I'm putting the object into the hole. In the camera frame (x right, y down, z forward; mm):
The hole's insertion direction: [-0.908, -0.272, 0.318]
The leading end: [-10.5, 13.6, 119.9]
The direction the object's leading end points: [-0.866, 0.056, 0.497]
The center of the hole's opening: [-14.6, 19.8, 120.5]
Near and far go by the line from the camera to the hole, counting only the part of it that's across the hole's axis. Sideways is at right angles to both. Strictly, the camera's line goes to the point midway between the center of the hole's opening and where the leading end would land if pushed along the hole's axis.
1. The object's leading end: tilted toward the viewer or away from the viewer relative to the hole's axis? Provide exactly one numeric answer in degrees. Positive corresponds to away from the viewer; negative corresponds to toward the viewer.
16
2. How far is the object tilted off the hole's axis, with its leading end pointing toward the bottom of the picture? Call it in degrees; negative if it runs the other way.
15
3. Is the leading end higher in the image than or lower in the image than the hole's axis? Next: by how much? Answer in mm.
higher, 7.0 mm
